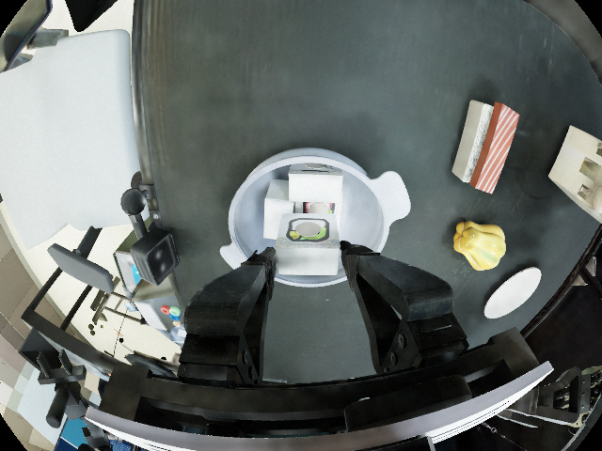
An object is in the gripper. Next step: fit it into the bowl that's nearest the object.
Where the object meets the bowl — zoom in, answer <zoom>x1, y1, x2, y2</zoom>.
<zoom>120, 30, 420, 330</zoom>
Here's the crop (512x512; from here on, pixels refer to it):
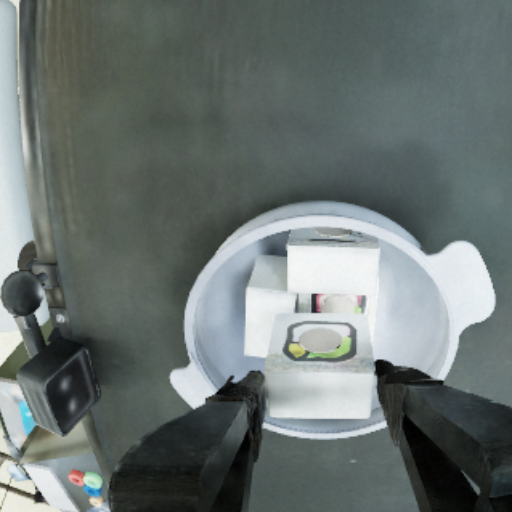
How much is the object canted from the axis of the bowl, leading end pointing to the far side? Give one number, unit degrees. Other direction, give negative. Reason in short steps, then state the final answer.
Leading end at (321, 335)
30 mm back along its center line: (320, 382)
If it were straight, that would be at (320, 383)
The difference has a component of 0.8 px to the near side
At about 2.1 px/mm, that's 0.8 / 2.1 = 0.4 mm
Its tail end leans asin(0.4 / 30) = 1° that way, so its leading end points to the far side
So: 1
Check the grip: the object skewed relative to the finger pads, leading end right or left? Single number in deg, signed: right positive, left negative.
6
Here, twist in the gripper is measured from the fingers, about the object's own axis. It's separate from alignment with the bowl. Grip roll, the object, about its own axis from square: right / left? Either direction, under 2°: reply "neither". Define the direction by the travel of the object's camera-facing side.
neither
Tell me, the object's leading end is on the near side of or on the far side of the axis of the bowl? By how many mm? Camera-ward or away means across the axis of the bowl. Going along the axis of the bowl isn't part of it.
near side, 7.9 mm
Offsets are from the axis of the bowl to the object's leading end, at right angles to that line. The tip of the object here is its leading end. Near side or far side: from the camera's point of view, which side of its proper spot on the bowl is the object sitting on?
Near side
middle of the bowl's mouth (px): (321, 348)
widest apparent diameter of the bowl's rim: 255 px
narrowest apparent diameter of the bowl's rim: 206 px
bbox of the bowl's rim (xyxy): [194, 226, 449, 434]
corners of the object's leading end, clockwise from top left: (275, 313), (367, 313), (364, 356), (278, 355)
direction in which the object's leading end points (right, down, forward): [0.04, -0.56, 0.83]
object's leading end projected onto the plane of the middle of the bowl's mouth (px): (321, 333)
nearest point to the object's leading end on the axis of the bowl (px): (321, 350)
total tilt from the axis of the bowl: 1°
